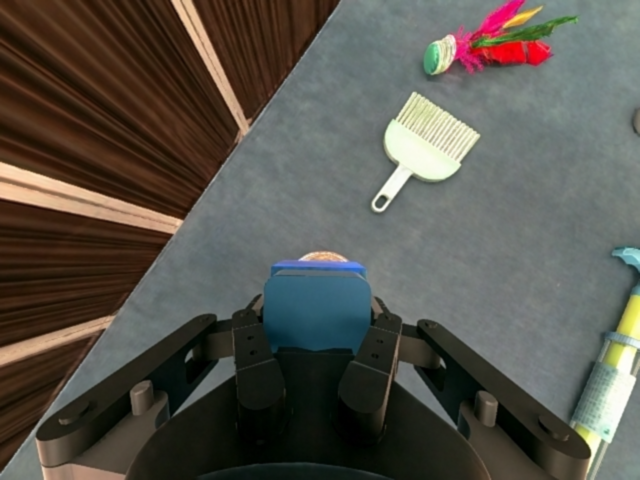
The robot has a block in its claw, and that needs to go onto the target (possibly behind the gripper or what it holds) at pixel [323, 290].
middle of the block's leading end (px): x=318, y=298
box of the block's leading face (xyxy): [280, 259, 357, 336]
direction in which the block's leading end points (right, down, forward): [0.02, 0.00, 1.00]
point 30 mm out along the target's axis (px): x=323, y=294
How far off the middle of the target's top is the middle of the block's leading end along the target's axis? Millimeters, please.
Hard to tell from nearly end-on: about 35 to 57 mm. A look from the side would settle it.
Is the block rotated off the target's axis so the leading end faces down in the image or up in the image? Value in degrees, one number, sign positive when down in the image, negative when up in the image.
-7
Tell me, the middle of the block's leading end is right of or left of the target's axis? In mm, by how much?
left, 3.9 mm
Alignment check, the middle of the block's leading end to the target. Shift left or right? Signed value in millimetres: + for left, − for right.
-3.9
